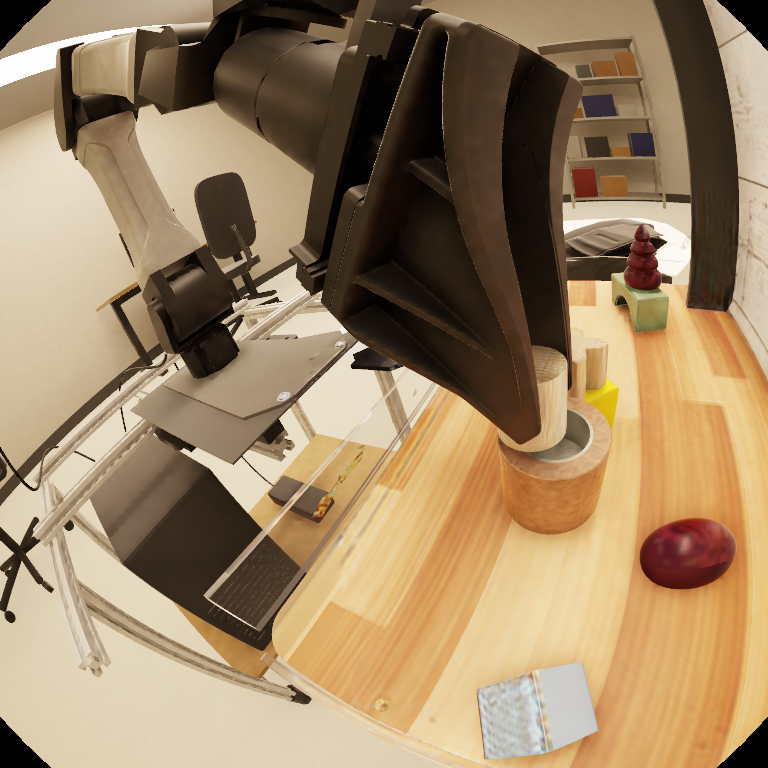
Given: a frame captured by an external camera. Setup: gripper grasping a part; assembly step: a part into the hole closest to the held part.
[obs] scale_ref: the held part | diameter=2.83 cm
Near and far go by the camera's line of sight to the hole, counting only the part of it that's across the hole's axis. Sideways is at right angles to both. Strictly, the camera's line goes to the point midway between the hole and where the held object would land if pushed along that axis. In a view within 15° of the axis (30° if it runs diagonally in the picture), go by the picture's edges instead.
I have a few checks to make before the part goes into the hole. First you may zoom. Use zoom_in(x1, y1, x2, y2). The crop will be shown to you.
zoom_in(460, 330, 650, 520)
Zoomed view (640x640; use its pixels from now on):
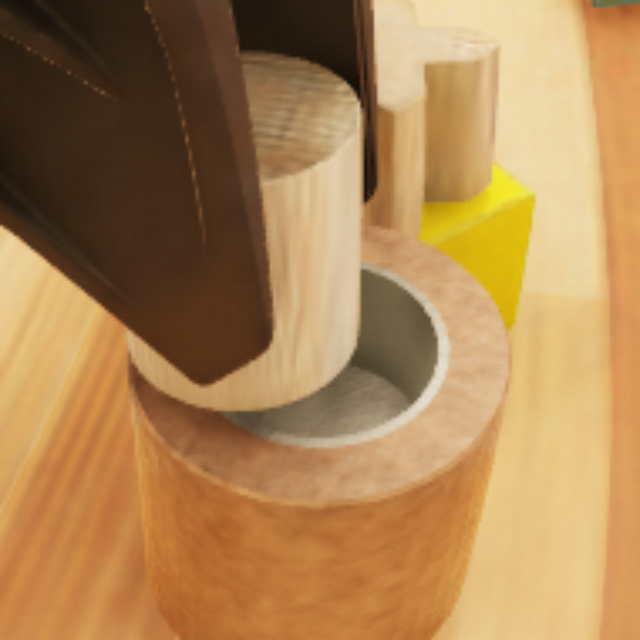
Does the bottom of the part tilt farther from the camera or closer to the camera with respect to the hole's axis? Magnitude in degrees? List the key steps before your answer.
Bottom at (242, 330)
10 mm back along its center line: (240, 263)
If it were straight, that would be at (240, 267)
The difference has a component of 3.6 px farther from the camera
At about 5.77 px/mm, that's 3.6 / 5.77 = 0.6 mm
Its top leans asin(0.6 / 10) = 3° that way, so its bottom points closer to the camera
So: 3 degrees closer
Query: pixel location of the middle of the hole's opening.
(320, 344)
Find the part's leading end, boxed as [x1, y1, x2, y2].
[128, 258, 358, 413]
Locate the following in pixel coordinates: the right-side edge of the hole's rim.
(438, 341)
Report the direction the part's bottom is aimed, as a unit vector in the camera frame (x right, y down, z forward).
[0.27, 0.83, 0.48]
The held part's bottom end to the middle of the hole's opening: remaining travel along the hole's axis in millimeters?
3.2 mm
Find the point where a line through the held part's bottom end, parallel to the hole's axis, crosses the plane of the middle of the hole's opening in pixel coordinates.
(243, 349)
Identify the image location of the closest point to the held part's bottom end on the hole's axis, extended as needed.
(320, 325)
